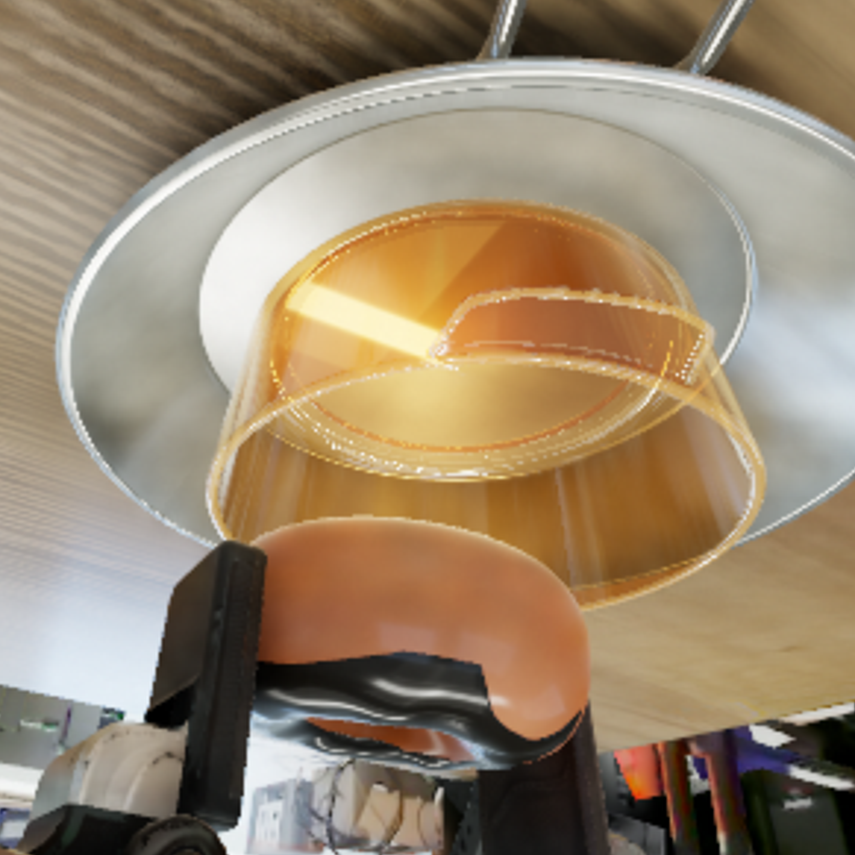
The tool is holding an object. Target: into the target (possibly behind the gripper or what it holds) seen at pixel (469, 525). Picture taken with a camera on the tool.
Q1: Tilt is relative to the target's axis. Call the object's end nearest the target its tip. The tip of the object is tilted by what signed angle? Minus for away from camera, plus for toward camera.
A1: +6°

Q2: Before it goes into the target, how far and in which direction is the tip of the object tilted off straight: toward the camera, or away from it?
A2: 6° toward the camera

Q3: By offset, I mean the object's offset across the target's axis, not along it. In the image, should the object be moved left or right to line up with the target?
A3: Right

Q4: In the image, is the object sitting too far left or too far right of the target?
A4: Left

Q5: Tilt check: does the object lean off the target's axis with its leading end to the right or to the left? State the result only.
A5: right

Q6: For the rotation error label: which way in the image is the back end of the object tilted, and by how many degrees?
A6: Left, 4°

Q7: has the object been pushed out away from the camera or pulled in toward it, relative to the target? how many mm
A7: pushed out away from the camera, 4 mm

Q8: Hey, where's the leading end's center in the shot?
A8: (395, 564)

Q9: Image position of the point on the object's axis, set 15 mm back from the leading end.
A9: (388, 655)

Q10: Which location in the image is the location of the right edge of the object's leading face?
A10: (544, 575)

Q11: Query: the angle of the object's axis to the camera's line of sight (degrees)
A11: 72

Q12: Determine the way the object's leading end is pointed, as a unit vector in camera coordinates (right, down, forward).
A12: [0.12, -0.89, 0.44]

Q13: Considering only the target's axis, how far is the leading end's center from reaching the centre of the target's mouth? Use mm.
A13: 5 mm

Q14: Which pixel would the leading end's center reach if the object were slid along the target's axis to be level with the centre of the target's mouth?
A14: (395, 536)

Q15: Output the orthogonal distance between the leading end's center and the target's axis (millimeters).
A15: 13
